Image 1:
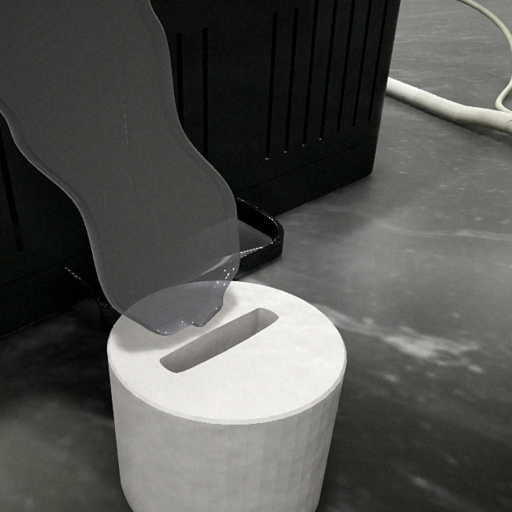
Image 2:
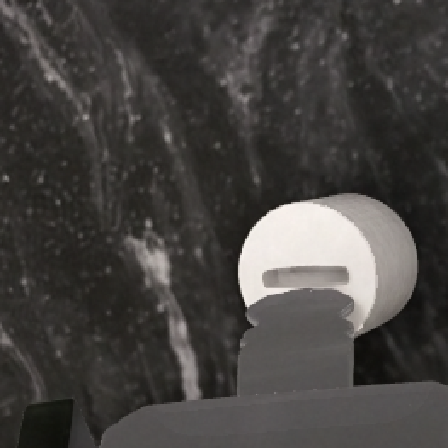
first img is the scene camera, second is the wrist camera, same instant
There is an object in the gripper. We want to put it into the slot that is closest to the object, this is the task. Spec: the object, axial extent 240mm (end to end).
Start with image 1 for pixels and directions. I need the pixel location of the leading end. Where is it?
(209,317)
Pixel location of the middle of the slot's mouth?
(222,338)
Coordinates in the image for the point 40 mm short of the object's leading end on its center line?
(118,133)
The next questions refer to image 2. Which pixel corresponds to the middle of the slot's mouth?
(304,276)
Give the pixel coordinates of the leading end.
(300,293)
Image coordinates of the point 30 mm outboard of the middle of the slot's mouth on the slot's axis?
(256,292)
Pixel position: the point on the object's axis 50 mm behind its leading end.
(297,331)
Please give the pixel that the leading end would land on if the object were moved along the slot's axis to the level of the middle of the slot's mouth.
(303,292)
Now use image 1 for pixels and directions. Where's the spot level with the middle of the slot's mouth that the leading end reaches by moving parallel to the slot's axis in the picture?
(208,326)
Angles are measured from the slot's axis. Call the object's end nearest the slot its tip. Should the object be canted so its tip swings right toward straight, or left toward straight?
Left
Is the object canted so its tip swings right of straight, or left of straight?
Right
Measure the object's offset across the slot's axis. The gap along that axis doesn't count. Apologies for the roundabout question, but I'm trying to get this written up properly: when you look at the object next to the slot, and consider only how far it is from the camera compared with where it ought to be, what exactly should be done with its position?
Move it closer to the camera
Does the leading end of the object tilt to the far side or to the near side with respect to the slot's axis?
Far side
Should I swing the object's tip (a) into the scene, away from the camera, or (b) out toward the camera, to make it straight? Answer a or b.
b
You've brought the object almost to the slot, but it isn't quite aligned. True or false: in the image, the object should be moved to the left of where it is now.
False
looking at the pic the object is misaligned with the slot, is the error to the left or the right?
to the left
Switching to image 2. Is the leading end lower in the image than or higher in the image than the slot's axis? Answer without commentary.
Lower
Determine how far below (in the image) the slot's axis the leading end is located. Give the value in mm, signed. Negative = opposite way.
4
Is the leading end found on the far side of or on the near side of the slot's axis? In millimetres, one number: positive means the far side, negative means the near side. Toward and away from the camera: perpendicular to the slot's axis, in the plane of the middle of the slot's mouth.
2
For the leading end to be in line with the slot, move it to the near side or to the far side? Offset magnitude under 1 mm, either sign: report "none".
Near side
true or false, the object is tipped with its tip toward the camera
false
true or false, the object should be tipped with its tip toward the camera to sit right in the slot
true
